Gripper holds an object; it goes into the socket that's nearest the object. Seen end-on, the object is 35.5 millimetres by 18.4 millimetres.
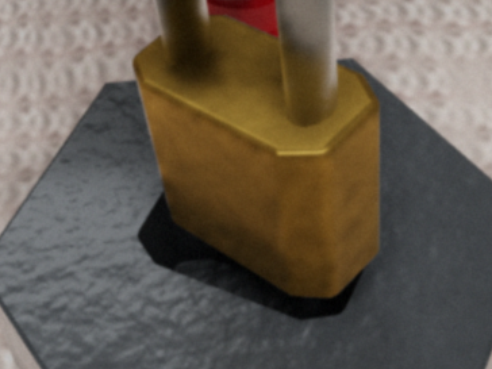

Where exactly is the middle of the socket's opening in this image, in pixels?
(250, 244)
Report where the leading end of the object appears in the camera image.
(267, 224)
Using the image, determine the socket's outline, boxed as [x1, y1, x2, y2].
[138, 177, 368, 319]
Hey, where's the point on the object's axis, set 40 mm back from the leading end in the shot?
(241, 27)
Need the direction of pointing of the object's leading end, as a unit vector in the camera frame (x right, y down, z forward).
[0.22, 0.62, 0.75]
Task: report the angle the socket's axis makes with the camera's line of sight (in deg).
34.0°
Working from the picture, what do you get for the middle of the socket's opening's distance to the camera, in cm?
16.7 cm
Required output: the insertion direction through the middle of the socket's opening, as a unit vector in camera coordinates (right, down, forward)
[0.13, 0.55, 0.83]
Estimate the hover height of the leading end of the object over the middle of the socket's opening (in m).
0.0081 m
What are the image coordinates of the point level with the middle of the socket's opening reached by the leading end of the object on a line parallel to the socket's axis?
(266, 251)
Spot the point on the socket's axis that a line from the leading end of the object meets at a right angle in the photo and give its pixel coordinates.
(251, 216)
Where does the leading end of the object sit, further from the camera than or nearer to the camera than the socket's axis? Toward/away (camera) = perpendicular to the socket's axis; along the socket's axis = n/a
nearer
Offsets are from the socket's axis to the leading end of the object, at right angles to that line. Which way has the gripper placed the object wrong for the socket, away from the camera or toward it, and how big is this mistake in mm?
Toward the camera, 1.5 mm.
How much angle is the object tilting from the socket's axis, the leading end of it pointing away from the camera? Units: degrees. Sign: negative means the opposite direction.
-5.0
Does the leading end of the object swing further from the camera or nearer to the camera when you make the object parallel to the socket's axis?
further
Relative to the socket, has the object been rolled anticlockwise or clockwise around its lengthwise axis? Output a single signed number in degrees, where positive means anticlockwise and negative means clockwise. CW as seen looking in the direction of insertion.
-16.9
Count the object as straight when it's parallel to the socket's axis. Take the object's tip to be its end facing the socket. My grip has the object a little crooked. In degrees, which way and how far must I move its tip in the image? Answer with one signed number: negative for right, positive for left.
6.3°
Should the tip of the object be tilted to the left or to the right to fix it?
The tip should be tilted to the left.
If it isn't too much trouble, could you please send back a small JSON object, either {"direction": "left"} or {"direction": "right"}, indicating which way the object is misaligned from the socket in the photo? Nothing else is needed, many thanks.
{"direction": "right"}
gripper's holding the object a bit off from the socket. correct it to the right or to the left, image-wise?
to the left
